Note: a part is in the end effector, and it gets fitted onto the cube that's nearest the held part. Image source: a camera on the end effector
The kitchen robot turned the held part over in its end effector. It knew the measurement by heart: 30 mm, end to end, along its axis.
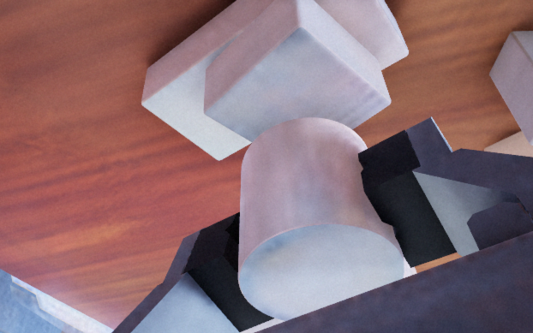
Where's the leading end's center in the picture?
[305, 170]
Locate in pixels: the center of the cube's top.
[297, 108]
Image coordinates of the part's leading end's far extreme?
[311, 214]
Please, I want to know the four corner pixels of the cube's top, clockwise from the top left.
[200, 114], [301, 22], [394, 103], [295, 169]
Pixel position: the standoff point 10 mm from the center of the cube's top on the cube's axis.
[302, 143]
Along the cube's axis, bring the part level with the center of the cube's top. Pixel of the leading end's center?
[301, 144]
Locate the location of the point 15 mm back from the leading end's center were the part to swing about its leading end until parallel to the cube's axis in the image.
[313, 227]
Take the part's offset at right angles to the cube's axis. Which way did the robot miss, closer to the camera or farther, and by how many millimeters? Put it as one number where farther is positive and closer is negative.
+11.6 mm
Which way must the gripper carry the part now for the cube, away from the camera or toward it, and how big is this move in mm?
Toward the camera, 11.6 mm.
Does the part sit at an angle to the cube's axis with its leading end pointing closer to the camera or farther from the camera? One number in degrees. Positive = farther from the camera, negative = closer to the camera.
11
